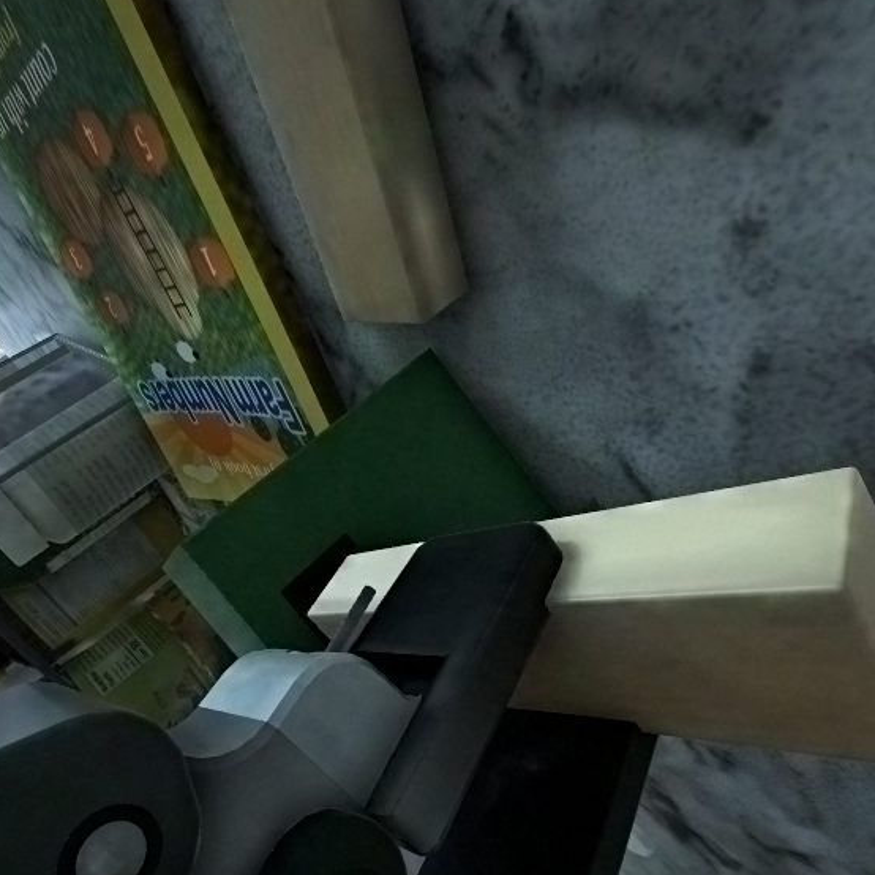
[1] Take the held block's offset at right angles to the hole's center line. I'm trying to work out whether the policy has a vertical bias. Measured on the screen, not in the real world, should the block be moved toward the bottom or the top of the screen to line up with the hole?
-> Top
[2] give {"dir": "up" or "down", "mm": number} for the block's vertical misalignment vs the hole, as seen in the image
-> {"dir": "down", "mm": 2.5}
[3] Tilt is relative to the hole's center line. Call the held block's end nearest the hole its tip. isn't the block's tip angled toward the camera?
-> yes
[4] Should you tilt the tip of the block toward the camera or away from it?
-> away
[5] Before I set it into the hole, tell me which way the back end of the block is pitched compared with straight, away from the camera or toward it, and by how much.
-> Away from the camera by 15°
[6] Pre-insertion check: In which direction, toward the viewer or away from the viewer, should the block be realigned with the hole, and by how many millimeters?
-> Away from the viewer, 1.6 mm
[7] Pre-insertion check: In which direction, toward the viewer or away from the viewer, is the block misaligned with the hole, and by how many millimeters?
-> Toward the viewer, 1.6 mm
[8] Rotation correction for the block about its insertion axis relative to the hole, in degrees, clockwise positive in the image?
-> +8
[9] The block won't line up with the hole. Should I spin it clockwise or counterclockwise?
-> Spin it 8° clockwise.
